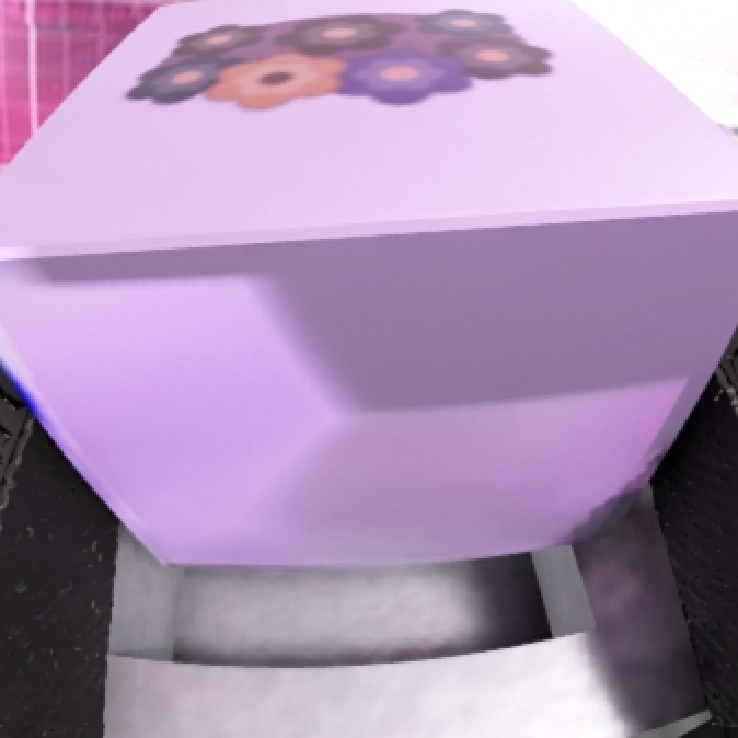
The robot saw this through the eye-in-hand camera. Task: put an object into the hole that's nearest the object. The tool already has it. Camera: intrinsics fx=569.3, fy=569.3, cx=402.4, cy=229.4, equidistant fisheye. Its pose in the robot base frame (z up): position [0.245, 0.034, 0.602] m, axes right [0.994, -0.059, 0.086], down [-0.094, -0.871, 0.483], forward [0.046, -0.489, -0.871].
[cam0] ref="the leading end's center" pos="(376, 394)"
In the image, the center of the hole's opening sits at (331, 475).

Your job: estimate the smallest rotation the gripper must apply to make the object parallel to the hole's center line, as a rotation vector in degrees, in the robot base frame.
[-9, 0, 1]
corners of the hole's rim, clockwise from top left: (175, 356), (498, 328), (597, 629), (95, 652)
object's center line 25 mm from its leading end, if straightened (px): (361, 276)
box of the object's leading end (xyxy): [164, 261, 612, 568]
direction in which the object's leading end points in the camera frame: [0.02, 0.79, 0.61]
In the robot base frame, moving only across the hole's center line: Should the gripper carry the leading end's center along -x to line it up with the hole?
yes
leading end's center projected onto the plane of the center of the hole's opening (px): (380, 424)
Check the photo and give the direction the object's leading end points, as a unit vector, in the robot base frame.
[-0.02, -0.99, -0.15]
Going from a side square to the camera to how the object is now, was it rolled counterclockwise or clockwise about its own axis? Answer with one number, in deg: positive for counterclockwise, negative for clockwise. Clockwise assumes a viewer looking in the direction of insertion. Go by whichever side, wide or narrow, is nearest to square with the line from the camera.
-2
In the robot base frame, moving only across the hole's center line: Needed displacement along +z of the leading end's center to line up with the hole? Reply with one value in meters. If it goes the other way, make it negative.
0.0109
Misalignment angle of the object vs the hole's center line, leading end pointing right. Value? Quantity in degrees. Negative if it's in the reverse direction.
0
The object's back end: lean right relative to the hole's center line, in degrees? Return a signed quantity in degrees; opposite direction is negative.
0
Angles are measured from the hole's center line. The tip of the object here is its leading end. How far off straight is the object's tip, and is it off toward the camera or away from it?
9°, away from the camera
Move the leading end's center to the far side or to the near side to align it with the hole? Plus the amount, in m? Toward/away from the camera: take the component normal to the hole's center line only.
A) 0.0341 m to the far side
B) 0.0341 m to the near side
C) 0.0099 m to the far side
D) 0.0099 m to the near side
D
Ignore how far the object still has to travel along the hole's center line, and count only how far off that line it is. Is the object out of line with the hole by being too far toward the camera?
No
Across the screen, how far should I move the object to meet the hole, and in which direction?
10.0 mm to the left
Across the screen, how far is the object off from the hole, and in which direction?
10.0 mm to the right
